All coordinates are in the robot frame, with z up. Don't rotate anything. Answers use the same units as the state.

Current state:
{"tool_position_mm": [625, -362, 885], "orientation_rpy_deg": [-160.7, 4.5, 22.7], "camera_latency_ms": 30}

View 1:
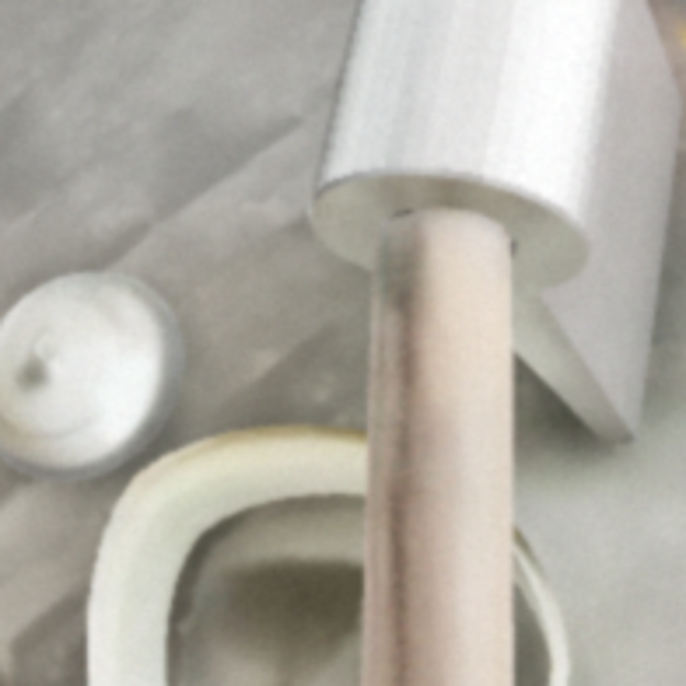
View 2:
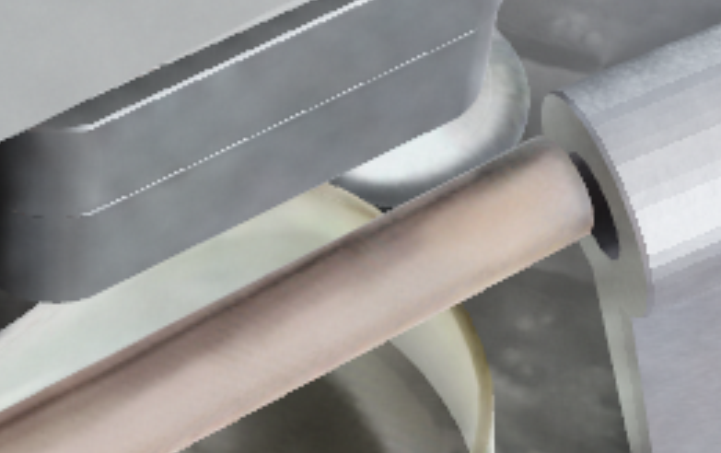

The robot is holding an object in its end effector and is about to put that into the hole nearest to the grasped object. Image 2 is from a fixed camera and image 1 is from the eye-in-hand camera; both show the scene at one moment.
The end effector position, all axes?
[625, -362, 885]
